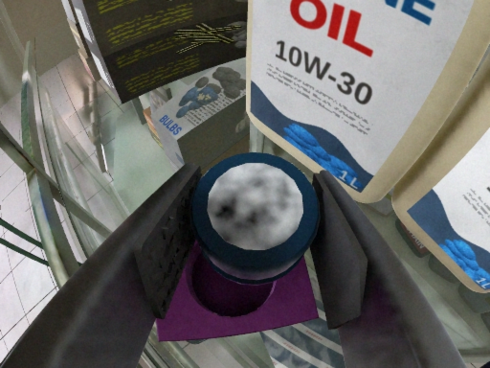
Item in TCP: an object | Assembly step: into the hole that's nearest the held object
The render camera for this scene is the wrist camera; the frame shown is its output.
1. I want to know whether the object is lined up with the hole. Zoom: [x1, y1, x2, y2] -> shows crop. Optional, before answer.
[140, 128, 380, 368]
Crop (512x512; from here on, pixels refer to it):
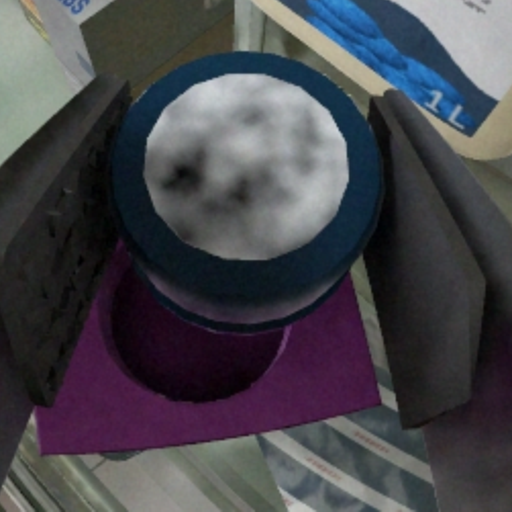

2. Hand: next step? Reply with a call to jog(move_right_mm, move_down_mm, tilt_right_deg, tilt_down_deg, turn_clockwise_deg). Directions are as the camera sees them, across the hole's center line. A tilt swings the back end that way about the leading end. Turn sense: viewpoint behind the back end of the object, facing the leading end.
jog(-9.8, 10.8, 1, -2, 0)

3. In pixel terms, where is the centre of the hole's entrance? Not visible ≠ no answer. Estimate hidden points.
[194, 305]

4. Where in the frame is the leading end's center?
[242, 218]

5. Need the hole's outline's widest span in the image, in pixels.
197 px

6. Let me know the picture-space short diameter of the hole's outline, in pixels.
190 px

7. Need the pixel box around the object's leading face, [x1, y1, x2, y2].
[126, 117, 356, 336]

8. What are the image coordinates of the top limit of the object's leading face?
[240, 117]

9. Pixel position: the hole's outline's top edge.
[196, 213]

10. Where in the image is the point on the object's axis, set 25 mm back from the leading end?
[246, 159]

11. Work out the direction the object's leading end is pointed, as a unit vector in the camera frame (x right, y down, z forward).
[0.01, 0.50, 0.87]

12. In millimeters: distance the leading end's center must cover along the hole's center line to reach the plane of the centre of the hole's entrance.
Can't tell exactly from nearly end-on: probably 20 to 32 mm. A side view would help.

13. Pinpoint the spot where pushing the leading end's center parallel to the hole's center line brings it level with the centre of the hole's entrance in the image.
[238, 259]
